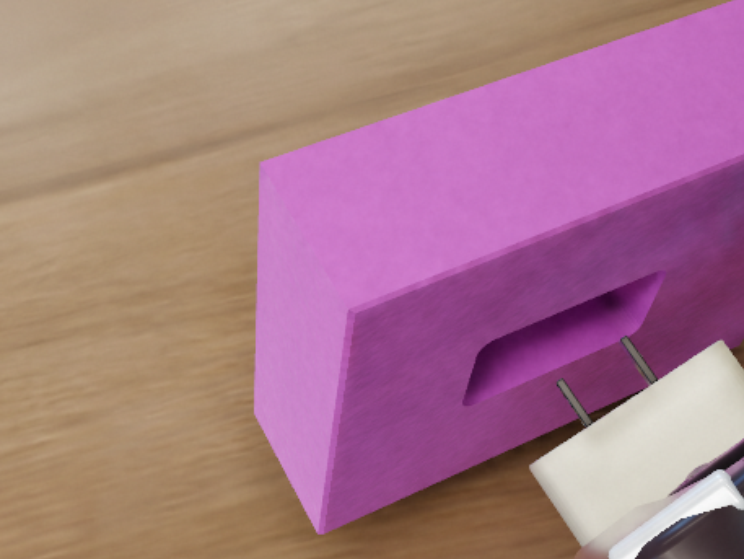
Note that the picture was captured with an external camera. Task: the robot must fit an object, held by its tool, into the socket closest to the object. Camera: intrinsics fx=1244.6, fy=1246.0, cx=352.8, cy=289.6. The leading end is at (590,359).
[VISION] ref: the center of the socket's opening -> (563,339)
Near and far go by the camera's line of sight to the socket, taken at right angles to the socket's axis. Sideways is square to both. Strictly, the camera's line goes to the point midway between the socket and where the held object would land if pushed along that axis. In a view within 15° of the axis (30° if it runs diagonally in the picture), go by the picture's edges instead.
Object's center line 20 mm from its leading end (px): (661,461)
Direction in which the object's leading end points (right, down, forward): [-0.54, -0.82, 0.21]
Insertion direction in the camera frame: [-0.46, -0.75, 0.47]
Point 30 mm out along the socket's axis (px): (664,484)
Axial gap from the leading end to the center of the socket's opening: 6.8 mm
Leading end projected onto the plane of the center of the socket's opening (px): (568,328)
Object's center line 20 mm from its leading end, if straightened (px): (659,457)

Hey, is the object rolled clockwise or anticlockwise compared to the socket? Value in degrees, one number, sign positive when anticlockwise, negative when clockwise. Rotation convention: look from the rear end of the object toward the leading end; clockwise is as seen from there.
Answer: 25.5

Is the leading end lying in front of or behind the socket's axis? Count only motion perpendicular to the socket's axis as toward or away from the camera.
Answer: In front

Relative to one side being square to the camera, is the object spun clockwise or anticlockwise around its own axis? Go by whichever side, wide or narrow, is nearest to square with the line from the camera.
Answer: Clockwise

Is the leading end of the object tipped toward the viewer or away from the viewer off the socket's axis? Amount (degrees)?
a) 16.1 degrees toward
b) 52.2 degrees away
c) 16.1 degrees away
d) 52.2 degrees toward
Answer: a

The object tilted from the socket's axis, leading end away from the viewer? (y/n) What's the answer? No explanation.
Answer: No
